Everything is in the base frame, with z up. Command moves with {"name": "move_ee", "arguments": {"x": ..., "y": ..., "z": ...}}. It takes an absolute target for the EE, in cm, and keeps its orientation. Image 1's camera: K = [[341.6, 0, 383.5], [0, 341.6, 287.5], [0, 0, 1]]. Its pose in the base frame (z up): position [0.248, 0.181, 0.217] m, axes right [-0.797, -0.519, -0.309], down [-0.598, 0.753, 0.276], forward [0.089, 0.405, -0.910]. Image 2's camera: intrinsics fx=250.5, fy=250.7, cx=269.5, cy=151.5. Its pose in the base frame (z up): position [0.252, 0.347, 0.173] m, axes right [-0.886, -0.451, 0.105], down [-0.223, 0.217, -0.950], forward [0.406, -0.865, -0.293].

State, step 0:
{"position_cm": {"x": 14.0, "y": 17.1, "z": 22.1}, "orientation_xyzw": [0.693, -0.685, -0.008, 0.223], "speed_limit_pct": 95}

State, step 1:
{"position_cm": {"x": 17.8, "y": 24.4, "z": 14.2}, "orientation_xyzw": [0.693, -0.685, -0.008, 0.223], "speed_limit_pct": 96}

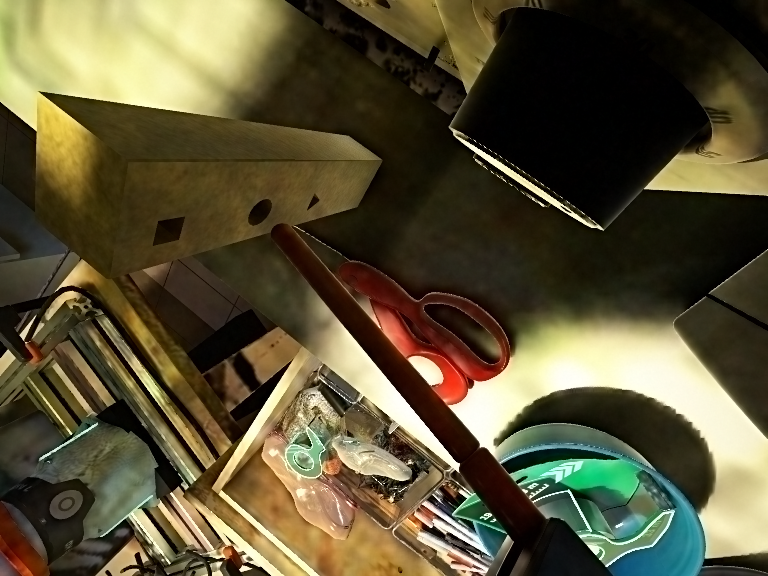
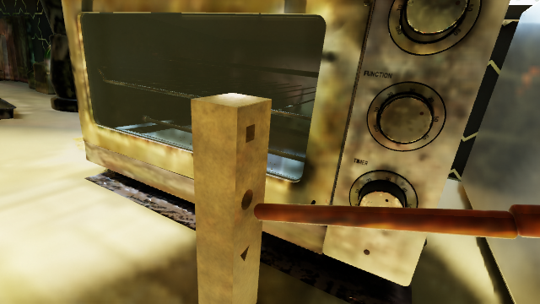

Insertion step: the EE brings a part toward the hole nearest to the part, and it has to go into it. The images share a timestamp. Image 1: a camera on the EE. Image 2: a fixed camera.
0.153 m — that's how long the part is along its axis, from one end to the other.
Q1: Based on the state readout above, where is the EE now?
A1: {"x": 17.8, "y": 24.4, "z": 14.2}
